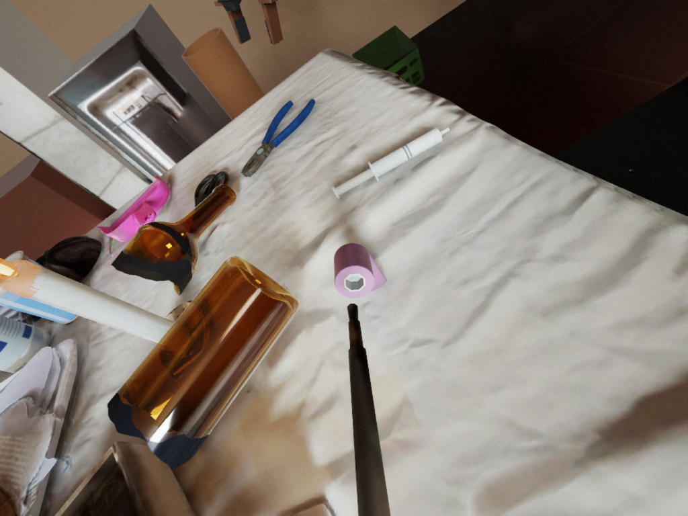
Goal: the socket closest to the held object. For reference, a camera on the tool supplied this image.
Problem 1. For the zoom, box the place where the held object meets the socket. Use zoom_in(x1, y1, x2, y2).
zoom_in(300, 270, 400, 370)
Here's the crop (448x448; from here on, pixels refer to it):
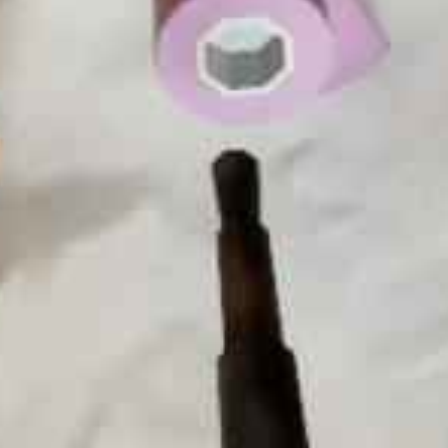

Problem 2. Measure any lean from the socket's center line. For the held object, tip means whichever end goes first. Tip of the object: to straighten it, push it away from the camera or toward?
Toward

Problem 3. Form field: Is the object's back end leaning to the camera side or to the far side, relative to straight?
The back end leans 13.3° to the camera side.

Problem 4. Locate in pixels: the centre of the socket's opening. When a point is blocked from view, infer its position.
[244, 56]

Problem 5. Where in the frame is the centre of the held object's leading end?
[235, 167]

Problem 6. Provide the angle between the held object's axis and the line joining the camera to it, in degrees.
26.9

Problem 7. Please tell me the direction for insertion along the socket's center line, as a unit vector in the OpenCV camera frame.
[-0.04, -0.52, 0.85]

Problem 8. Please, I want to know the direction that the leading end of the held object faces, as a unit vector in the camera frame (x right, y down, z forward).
[-0.02, -0.31, 0.95]

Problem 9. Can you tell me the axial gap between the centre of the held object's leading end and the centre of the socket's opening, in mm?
25

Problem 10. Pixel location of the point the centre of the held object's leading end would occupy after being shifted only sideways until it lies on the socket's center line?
[258, 164]

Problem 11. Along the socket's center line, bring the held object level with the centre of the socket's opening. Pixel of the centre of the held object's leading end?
[223, 59]
